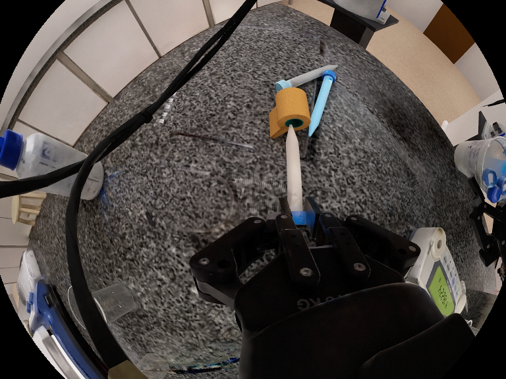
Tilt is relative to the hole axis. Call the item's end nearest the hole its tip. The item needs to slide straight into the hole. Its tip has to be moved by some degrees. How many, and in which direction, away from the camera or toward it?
5 degrees, toward the camera.
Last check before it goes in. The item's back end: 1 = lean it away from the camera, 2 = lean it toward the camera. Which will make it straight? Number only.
1
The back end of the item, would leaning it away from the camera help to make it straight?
Yes
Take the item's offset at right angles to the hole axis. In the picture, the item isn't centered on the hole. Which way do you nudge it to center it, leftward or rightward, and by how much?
Rightward, 4.1 mm
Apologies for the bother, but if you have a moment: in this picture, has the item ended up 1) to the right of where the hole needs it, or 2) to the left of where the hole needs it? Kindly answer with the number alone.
2
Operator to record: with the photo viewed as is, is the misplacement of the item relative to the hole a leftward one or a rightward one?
Leftward
